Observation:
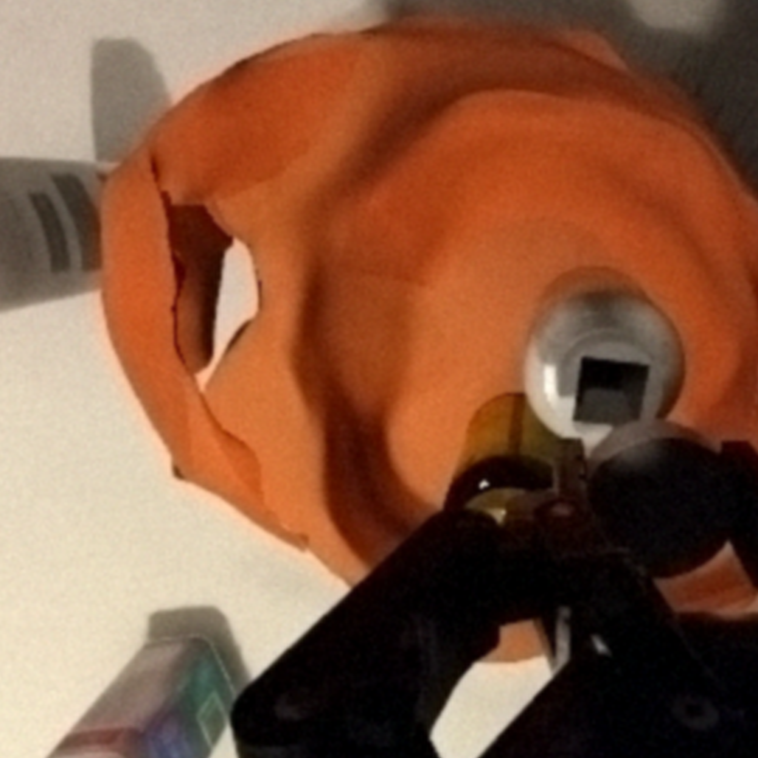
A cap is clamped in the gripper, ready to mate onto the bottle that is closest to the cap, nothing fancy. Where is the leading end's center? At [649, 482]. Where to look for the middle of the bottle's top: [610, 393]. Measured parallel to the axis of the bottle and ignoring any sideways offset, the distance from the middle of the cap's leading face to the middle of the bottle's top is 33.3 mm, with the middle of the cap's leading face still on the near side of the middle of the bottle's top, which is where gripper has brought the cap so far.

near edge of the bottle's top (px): [594, 344]
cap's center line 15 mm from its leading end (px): [659, 509]
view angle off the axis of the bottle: 18 degrees
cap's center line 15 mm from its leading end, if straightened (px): [658, 509]
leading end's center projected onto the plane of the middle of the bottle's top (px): [633, 437]
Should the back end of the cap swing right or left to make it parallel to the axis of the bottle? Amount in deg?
left, 1 degree
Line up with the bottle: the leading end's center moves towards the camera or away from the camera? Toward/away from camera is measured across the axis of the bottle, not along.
towards
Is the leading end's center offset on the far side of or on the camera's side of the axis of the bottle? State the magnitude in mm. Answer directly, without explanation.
far side, 16 mm
